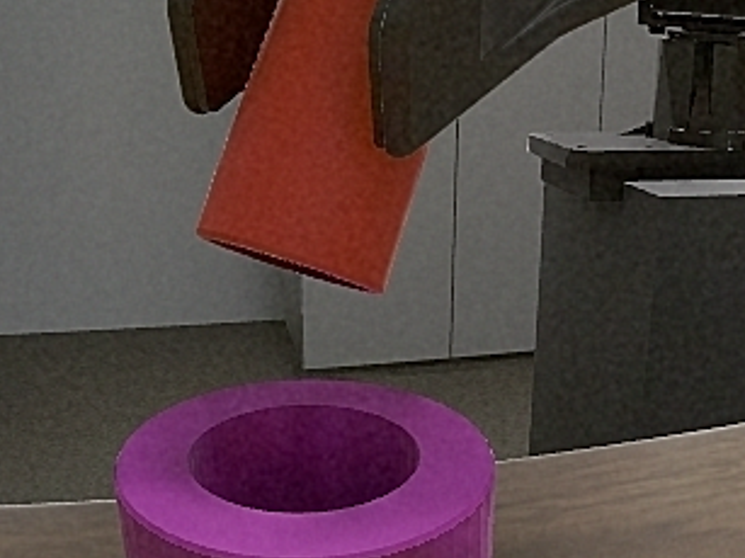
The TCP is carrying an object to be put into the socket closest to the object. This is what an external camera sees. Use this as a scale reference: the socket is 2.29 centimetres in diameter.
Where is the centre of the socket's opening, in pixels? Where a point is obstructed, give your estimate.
(303, 452)

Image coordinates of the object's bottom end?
(288, 266)

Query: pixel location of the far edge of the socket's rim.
(300, 404)

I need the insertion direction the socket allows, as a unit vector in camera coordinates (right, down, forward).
[-0.04, 0.97, 0.25]

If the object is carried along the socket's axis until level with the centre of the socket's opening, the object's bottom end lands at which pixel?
(295, 453)

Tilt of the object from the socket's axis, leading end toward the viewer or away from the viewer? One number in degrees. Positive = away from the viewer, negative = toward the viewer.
-19

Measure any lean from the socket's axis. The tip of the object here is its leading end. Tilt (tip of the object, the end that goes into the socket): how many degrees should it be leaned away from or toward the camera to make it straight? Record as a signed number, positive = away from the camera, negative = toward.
19°

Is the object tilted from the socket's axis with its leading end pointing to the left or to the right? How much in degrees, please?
Left, 19°

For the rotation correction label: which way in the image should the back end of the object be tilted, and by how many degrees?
Left, 19°
